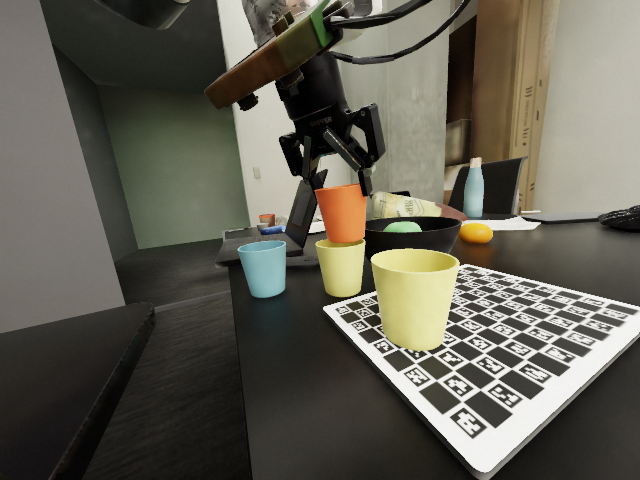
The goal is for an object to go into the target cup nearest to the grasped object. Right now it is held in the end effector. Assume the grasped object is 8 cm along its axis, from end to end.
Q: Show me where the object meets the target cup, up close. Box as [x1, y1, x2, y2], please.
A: [290, 160, 390, 260]
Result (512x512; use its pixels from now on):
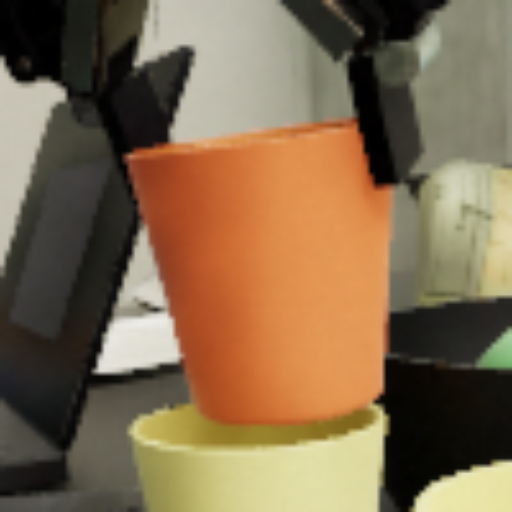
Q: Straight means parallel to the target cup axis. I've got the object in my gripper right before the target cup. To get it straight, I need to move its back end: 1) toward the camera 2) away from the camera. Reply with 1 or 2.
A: 2
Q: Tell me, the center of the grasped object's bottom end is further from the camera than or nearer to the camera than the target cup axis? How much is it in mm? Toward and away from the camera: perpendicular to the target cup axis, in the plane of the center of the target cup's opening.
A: Can't tell exactly from this view: somewhere between 15 mm nearer and 15 mm further. A closer look or another angle would help.
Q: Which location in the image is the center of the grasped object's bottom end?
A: [288, 400]
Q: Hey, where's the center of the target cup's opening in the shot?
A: [256, 419]
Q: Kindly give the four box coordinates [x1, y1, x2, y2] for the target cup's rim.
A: [137, 395, 377, 449]
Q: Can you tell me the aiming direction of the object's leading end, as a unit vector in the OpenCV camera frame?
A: [0.14, 0.95, 0.26]
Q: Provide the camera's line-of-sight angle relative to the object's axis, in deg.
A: 74
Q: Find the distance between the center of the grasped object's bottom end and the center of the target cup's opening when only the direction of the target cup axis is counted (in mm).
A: 4
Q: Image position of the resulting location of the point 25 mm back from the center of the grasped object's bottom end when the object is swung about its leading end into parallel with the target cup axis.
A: [284, 320]
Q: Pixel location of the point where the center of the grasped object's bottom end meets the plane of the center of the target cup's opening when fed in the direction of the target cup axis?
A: [289, 414]
